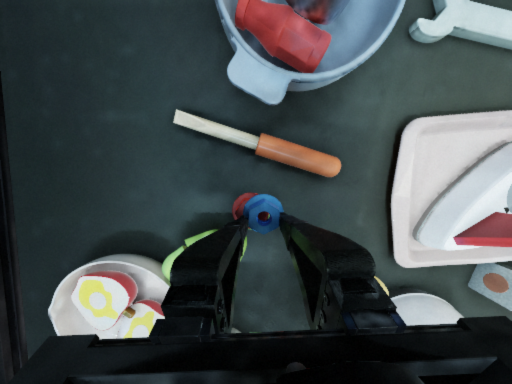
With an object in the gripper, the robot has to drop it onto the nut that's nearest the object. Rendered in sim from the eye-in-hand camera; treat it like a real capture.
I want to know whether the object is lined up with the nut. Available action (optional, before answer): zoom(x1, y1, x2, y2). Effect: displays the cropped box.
zoom(220, 170, 320, 270)
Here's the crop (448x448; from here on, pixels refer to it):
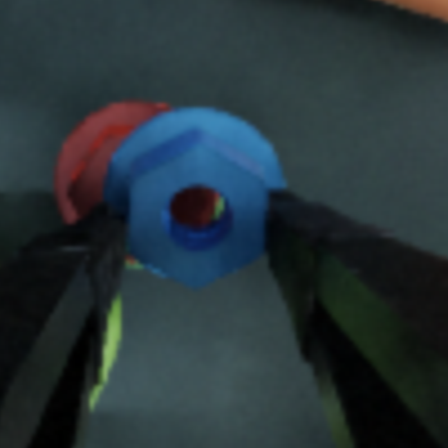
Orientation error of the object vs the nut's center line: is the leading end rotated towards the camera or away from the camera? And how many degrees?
towards, 3°
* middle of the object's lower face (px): (193,193)
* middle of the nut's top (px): (137,199)
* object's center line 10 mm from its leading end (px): (196,212)
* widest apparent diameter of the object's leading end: 180 px
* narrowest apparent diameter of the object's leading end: 170 px
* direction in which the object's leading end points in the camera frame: [-0.01, -0.22, 0.98]
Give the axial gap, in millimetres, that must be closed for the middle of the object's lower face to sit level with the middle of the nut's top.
Can't tell exactly at this size: roughly 0 to 10 mm. A closer look would settle it.
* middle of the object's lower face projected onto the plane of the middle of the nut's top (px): (193,191)
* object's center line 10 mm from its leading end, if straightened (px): (197,209)
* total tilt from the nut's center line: 4°
